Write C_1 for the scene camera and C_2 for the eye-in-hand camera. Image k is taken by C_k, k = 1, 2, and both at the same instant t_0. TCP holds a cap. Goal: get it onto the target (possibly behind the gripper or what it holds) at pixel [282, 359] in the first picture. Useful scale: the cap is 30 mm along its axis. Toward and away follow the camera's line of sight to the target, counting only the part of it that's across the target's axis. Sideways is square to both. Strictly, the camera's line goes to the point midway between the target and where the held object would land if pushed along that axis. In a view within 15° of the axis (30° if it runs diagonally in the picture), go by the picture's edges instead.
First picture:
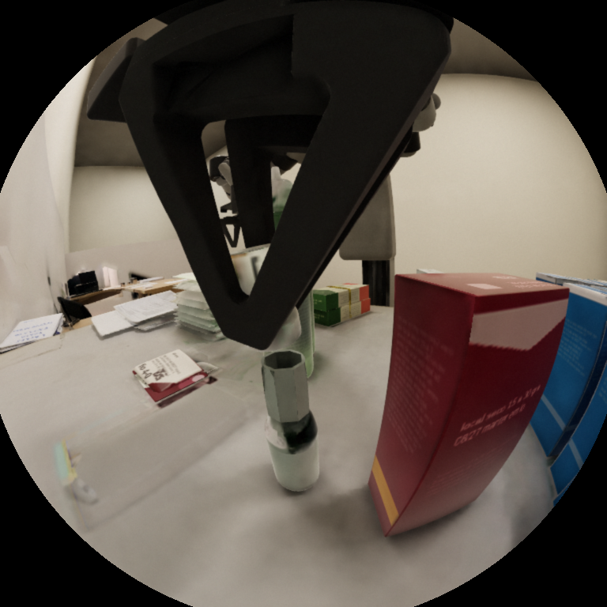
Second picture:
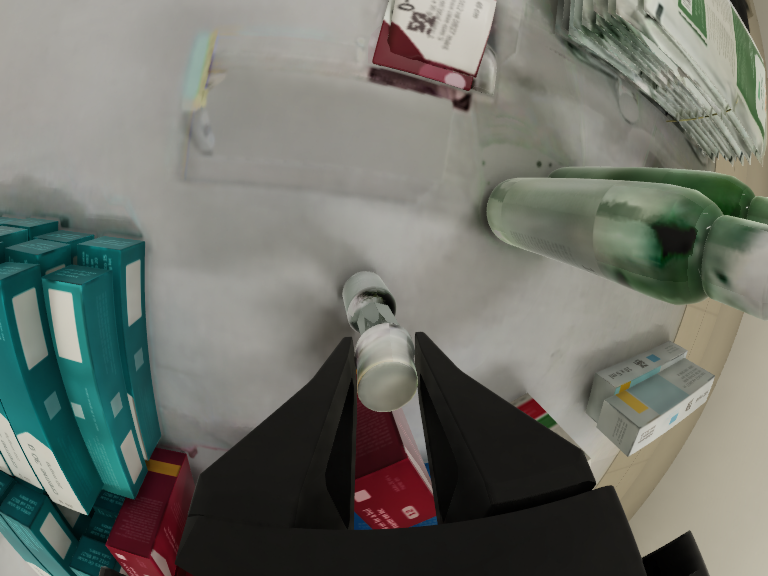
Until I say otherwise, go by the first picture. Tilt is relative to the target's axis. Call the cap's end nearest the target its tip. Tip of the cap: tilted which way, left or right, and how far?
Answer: 8° to the right

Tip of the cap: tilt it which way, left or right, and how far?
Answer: 8° to the left

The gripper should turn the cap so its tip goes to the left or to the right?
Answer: So the tip goes to the left.

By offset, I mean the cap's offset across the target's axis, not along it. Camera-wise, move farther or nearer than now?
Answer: Farther

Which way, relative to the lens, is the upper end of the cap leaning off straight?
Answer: Toward the lens

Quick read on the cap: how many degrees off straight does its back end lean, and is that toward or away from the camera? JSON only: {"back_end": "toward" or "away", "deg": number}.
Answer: {"back_end": "toward", "deg": 5}

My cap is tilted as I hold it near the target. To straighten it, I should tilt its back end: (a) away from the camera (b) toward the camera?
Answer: a

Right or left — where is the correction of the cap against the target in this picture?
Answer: Right

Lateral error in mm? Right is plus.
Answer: -2.6 mm

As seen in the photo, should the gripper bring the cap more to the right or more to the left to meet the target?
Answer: It should bring it more to the right.
